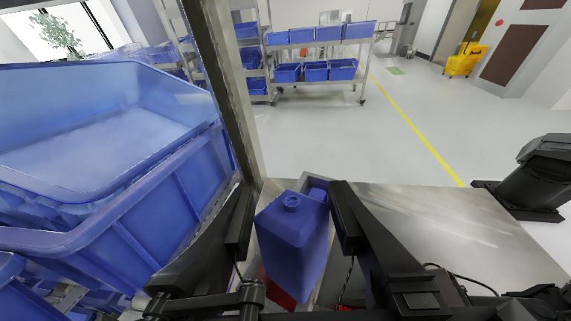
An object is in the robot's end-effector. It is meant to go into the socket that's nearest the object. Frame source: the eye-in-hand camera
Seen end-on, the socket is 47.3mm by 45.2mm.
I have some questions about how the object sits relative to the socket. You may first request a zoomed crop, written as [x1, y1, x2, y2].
[160, 101, 380, 321]
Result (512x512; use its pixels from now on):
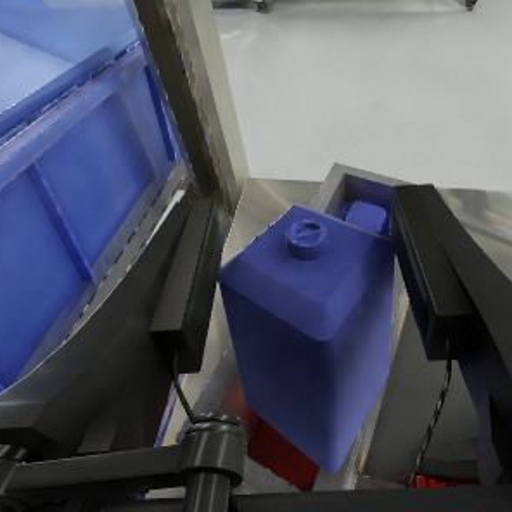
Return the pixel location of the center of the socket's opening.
[284, 395]
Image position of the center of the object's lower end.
[318, 385]
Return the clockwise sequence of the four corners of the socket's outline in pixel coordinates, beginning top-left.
[265, 321], [355, 364], [310, 496], [206, 429]
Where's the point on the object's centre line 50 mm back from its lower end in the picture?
[311, 296]
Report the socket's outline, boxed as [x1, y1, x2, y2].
[206, 321, 355, 496]
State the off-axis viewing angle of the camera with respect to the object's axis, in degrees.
31 degrees
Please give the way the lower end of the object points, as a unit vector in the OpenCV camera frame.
[0.08, 0.89, 0.45]
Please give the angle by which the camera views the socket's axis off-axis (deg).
18 degrees
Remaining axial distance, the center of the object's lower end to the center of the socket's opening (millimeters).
9.6 mm
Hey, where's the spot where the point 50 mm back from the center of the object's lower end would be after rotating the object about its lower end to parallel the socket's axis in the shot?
[311, 327]
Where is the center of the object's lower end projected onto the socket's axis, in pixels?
[281, 387]
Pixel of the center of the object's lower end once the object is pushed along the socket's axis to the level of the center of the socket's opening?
[319, 393]
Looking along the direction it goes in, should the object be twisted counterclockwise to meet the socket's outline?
Yes.
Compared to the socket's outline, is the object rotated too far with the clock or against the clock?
with
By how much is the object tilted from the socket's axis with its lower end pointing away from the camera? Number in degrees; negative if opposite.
-13
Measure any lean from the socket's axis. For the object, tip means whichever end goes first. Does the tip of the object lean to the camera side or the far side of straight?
It leans to the camera side, by 13°.
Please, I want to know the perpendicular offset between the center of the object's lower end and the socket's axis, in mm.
14.5 mm
